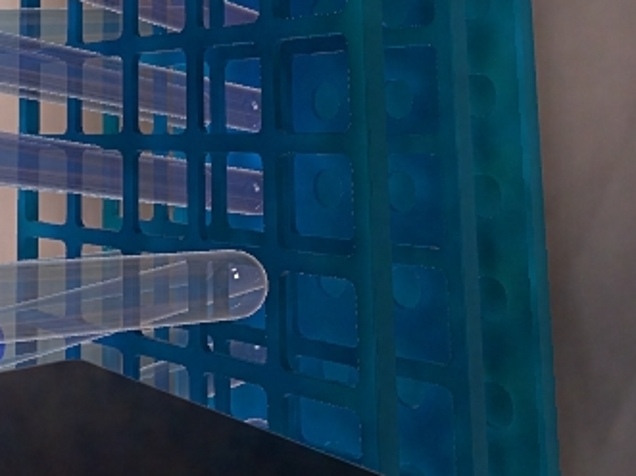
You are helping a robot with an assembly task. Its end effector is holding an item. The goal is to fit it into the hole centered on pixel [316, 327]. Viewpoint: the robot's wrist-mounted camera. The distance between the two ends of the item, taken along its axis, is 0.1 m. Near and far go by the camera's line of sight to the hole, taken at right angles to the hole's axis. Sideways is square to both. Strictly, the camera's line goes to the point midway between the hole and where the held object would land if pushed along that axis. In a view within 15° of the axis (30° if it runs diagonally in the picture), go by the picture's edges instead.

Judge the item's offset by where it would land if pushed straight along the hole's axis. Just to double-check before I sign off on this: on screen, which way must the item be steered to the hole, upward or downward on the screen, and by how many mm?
Downward, 9.4 mm
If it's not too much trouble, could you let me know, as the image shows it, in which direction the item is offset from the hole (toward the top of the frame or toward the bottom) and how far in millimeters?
Toward the top of the frame, 9.4 mm
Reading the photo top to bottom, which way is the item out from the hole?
Toward the top
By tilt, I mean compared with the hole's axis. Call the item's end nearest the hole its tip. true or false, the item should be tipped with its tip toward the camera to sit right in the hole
false
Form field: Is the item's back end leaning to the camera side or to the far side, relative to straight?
The back end leans 8° to the far side.
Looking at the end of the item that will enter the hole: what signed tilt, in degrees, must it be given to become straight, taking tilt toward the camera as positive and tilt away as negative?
-8°
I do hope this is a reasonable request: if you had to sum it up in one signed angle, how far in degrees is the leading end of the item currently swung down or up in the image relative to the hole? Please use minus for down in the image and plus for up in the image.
-3°
